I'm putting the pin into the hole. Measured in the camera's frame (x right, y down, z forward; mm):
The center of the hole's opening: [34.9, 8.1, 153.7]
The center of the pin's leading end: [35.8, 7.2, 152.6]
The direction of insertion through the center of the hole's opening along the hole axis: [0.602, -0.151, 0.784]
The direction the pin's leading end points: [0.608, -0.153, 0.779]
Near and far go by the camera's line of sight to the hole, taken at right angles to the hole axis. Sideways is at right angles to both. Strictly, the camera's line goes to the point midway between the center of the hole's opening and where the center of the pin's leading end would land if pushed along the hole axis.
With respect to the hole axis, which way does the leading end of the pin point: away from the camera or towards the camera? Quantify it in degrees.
0°
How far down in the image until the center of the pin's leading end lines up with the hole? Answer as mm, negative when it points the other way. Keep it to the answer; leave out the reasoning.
+0.3
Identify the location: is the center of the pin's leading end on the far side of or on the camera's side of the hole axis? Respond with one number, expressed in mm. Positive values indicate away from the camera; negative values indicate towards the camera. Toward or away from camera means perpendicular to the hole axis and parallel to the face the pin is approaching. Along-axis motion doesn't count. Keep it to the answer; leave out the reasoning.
-1.7
